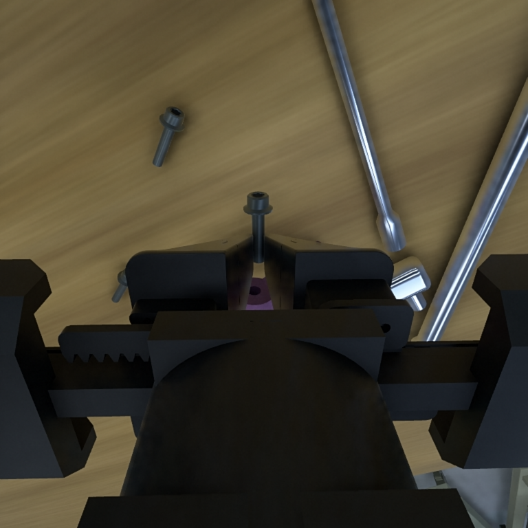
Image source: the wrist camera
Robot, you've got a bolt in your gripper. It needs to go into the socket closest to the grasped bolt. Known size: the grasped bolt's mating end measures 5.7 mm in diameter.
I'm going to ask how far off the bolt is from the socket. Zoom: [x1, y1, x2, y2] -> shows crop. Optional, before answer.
[170, 170, 340, 340]
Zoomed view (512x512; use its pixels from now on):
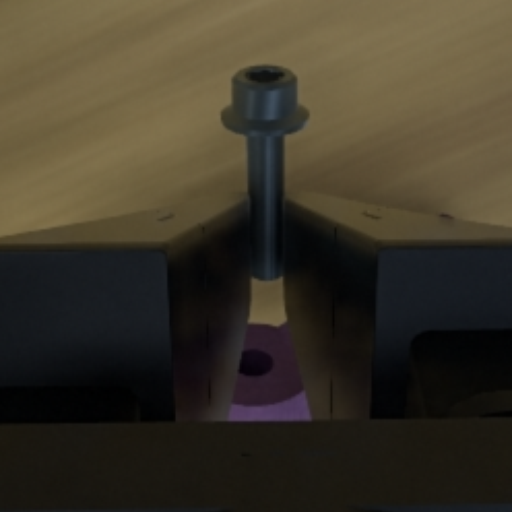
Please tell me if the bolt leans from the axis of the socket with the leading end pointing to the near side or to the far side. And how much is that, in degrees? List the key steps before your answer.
Leading end at (267, 272)
30 mm back along its center line: (264, 94)
If it were straight, that would be at (272, 104)
The difference has a component of 11.0 px to the far side
At about 3.28 px/mm, that's 11.0 / 3.28 = 3.4 mm
Its back end leans asin(3.4 / 30) = 7° that way, so its leading end points to the near side
So: 7° to the near side
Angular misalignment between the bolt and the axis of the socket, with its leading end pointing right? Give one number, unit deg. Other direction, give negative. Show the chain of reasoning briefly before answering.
Leading end at (267, 272)
30 mm back along its center line: (264, 94)
If it were straight, that would be at (272, 104)
The difference has a component of 8.4 px left
At about 6.91 px/mm, that's 8.4 / 6.91 = 1.2 mm
Its back end leans asin(1.2 / 30) = 2° that way, so its leading end points right
So: +2
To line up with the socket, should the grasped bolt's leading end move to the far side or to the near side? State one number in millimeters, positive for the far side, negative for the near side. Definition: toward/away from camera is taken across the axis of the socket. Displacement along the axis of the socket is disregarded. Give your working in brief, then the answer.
Leading end at (267, 272), socket at (253, 362)
Gap along the axis ≈ 25.1 mm
Pushed straight in, it lands at (263, 389)
Its miss has a component of 26.4 px to the near side
Scale that way ≈ 3.82 px/mm
Offset = 26.4 / 3.82 = 6.9 mm
So: +6.9
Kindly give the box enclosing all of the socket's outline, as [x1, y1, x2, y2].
[232, 349, 274, 376]
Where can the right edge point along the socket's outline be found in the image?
(274, 363)
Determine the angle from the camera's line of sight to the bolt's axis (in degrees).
60
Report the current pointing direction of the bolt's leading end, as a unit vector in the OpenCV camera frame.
[0.01, 0.86, 0.51]
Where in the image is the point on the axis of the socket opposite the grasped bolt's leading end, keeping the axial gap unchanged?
(256, 247)
